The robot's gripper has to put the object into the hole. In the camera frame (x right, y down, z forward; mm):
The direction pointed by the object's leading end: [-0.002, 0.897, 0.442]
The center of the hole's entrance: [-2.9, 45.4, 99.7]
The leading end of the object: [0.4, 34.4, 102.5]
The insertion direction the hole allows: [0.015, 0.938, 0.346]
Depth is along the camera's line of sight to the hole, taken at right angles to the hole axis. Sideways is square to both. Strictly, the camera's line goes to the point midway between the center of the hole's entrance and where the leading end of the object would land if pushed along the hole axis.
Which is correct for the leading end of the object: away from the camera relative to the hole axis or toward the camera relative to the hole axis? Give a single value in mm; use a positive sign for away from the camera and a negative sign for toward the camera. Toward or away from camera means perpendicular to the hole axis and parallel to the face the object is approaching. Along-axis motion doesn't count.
+6.3
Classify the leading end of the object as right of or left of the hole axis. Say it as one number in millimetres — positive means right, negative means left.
+3.5
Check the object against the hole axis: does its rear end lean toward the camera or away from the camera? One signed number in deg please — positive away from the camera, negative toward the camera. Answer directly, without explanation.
-6.0
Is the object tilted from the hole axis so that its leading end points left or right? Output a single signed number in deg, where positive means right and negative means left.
-0.8
